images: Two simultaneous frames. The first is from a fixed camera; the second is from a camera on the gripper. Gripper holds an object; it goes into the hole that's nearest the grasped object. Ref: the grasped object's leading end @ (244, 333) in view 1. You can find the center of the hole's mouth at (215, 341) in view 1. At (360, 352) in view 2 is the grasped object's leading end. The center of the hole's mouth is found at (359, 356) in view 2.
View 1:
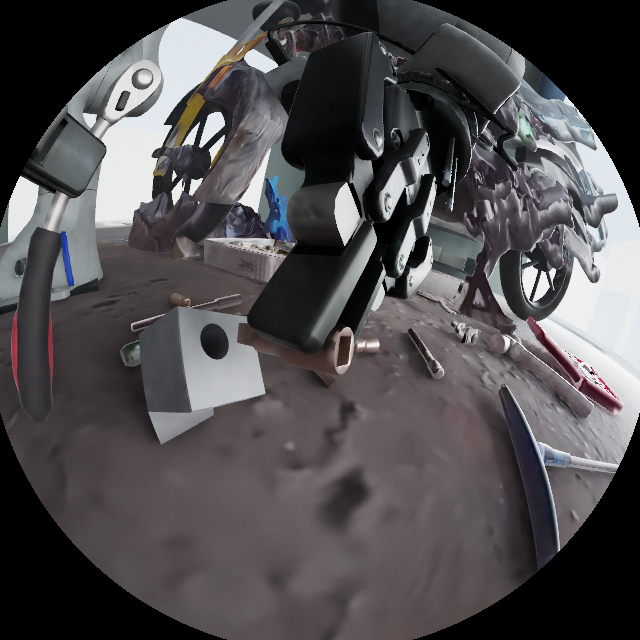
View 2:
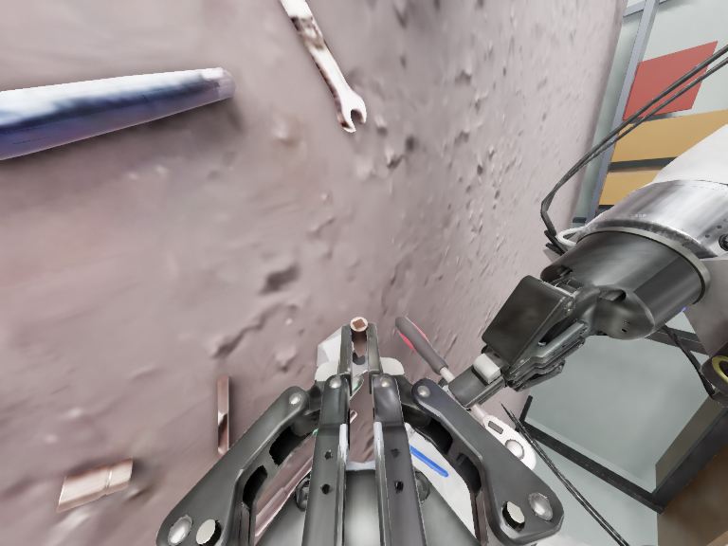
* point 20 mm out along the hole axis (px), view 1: (255, 326)
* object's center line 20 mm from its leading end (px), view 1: (295, 342)
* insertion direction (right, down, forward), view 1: [-0.88, 0.28, 0.38]
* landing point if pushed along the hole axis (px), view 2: (358, 355)
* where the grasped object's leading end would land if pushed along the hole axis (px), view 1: (215, 343)
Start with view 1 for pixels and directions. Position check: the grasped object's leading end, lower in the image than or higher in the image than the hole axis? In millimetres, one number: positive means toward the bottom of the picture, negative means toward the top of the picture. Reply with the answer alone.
0.8
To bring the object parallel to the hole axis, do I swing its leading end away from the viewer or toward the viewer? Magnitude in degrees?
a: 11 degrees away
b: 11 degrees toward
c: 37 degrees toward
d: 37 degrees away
b
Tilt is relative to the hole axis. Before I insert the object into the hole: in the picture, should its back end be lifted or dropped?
Lifted
